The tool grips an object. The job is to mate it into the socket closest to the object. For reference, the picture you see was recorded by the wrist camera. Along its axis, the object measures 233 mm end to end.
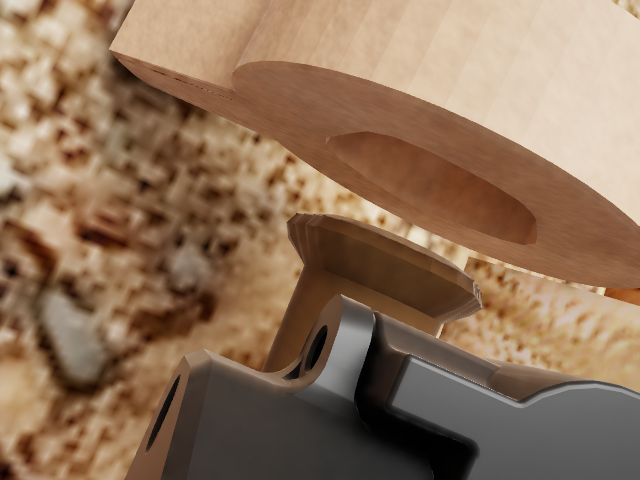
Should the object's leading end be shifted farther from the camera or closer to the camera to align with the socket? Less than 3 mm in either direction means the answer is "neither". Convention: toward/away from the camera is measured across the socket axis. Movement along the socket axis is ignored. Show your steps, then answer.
Leading end at x=396, y=239, socket at x=432, y=189
Gap along the axis ≈ 13.6 mm
Pushed straight in, it lands at x=420, y=190
Its miss has a component of 6.7 px farther from the camera
Scale that way ≈ 0.95 px/mm
Offset = 6.7 / 0.95 = 7.1 mm
Final answer: closer

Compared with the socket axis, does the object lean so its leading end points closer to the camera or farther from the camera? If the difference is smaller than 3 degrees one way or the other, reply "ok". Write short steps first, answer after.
If it were straight, the object would be seen about 81° from end-on
It's seen about 82° from end-on
Its rear end leans 82 - 81 = 1° farther from the camera, so its leading end points closer to the camera
Final answer: ok

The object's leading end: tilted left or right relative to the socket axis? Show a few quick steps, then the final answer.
Leading end at x=396, y=239
10 mm back along its center line: x=380, y=276
If it were straight, that would be at x=378, y=275
The difference has a component of 2.1 px right
At about 4.13 px/mm, that's 2.1 / 4.13 = 0.5 mm
Its rear end leans asin(0.5 / 10) = 3° that way, so its leading end points left
Final answer: left

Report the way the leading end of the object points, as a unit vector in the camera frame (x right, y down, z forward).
[0.40, -0.91, 0.10]

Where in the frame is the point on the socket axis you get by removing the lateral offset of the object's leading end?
x=408, y=240

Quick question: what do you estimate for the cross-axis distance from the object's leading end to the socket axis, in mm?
7.6 mm
